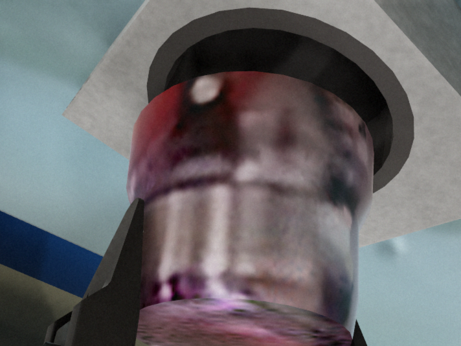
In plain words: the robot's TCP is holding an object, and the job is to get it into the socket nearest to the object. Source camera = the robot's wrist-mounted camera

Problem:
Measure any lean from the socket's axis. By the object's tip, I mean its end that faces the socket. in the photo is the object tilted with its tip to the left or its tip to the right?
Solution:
left
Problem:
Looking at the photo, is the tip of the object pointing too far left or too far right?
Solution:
It's pointing too far left.
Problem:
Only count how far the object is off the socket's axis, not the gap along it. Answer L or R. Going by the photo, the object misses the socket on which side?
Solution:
L
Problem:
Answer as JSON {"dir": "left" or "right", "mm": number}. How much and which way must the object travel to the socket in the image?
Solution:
{"dir": "right", "mm": 3.8}
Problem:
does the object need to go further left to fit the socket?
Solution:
no
